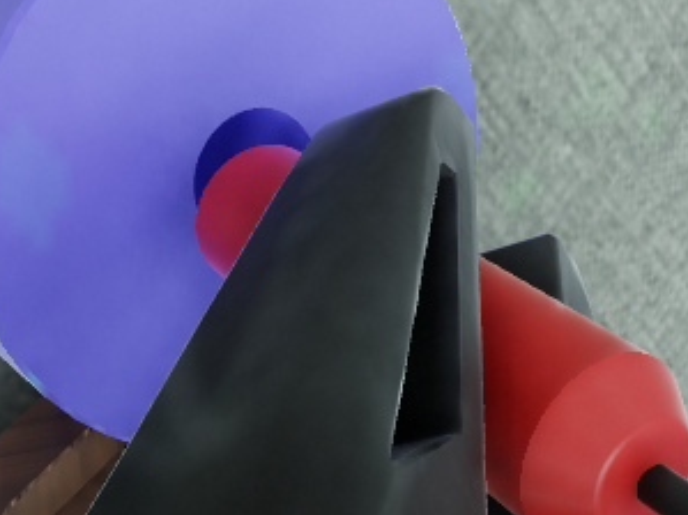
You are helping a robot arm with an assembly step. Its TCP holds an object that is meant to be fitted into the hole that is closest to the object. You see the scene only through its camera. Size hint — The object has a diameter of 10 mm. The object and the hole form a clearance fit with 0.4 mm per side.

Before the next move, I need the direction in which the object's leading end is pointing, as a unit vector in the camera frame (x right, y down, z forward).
[-0.54, -0.32, 0.78]
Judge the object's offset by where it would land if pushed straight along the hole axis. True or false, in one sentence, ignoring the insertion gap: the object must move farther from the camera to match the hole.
True, it must move farther from the camera.
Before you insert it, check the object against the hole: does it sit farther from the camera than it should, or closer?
Closer
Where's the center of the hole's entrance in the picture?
x=257, y=178
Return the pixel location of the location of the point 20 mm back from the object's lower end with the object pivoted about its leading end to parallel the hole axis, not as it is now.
x=441, y=292
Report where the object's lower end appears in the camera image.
x=260, y=213
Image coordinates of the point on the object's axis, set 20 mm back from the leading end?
x=424, y=326
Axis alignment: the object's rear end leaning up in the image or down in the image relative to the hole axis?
Down
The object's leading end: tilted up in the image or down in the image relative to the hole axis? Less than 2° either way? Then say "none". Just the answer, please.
Up
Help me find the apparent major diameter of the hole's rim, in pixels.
142
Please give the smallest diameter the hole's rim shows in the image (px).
119
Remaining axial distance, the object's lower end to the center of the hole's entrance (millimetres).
8.7 mm
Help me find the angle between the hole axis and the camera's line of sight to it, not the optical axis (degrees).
33
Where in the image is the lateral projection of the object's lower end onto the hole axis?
x=319, y=202
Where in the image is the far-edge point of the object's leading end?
x=315, y=235
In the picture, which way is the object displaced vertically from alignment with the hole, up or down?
Down
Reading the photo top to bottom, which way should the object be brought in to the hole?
Toward the top
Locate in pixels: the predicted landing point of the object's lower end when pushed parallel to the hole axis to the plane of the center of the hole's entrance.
x=201, y=187
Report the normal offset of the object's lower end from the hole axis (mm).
4.8
